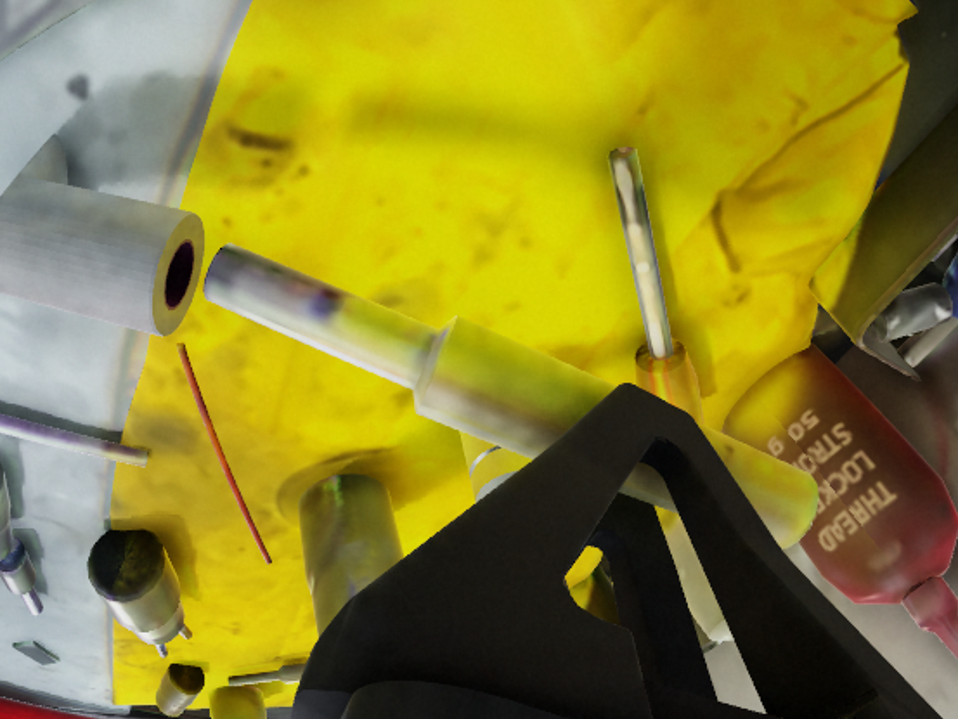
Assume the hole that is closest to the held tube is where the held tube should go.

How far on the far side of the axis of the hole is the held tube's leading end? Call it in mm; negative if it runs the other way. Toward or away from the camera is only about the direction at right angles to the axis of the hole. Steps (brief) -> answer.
Leading end at x=216, y=270, hole at x=179, y=275
Gap along the axis ≈ 7.4 mm
Pushed straight in, it lands at x=178, y=260
Its miss has a component of 4.5 px nearer to the camera
Scale that way ≈ 2.11 px/mm
Offset = 4.5 / 2.11 = 2.1 mm
Final answer: -2.1
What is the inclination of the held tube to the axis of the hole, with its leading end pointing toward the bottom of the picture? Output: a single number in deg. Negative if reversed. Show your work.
Leading end at x=216, y=270
50 mm back along its center line: x=485, y=384
If it were straight, that would be at x=499, y=343
The difference has a component of 43.6 px toward the bottom of the picture
At about 6.04 px/mm, that's 43.6 / 6.04 = 7.2 mm
Its rear end leans asin(7.2 / 50) = 8° that way, so its leading end points toward the top of the picture
Final answer: -8
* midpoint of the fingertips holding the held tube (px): x=632, y=442
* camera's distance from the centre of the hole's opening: 11.3 cm
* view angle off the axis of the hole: 68°
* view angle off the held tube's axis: 71°
